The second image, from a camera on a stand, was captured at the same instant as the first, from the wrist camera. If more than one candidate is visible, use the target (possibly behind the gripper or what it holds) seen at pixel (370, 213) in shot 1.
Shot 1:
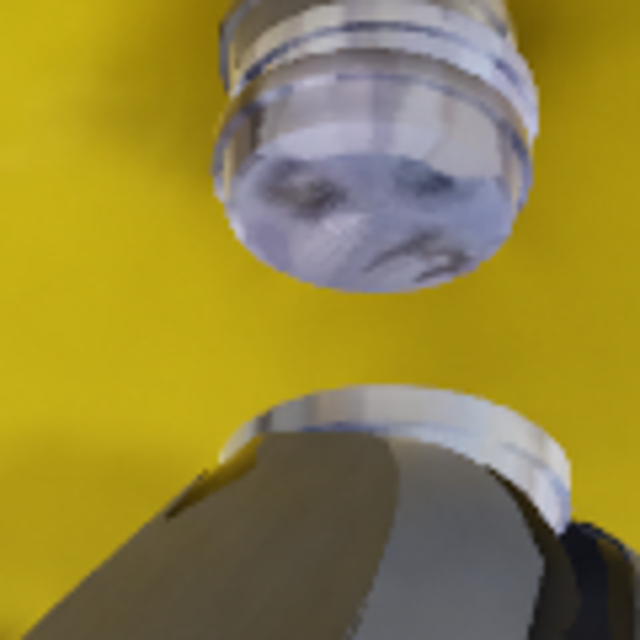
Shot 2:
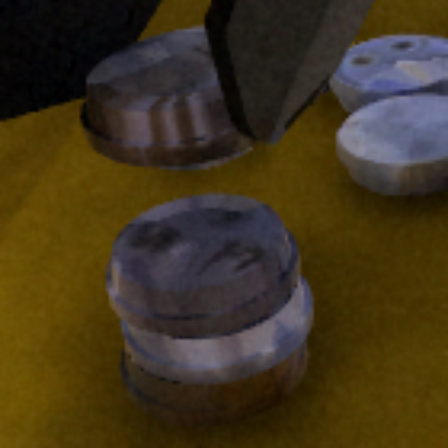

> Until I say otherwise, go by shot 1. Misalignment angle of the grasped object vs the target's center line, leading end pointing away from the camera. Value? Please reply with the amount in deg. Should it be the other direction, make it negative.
0.5
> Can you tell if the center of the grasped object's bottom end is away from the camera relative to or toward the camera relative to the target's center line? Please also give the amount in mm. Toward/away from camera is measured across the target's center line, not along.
5 mm away
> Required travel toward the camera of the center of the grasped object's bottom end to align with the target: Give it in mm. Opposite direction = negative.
5
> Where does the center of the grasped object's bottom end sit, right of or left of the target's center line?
Right
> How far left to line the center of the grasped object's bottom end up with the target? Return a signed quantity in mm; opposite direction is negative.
2
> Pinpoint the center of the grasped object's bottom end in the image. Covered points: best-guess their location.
[394, 471]
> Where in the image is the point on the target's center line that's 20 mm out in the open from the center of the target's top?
[362, 437]
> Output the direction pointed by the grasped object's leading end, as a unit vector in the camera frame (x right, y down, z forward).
[0.03, -0.78, 0.63]
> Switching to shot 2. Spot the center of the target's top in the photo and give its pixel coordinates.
[196, 239]
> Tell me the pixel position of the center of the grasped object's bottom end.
[192, 116]
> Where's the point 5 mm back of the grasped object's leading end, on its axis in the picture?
[184, 77]
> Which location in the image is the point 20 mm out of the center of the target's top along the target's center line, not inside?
[169, 102]
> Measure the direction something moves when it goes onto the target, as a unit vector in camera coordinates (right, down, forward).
[0.17, 0.84, 0.52]
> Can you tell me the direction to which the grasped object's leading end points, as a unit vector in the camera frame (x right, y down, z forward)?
[0.18, 0.84, 0.51]
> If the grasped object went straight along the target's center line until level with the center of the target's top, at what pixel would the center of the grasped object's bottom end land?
[218, 255]
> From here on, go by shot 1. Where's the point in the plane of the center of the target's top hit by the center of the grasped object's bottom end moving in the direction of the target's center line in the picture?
[398, 250]
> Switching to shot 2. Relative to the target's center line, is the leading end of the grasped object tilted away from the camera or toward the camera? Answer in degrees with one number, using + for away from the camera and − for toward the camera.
-0.5
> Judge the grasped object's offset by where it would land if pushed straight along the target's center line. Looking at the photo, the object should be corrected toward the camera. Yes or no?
No
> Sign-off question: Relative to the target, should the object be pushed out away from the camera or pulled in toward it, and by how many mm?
Out away from the camera, 5 mm
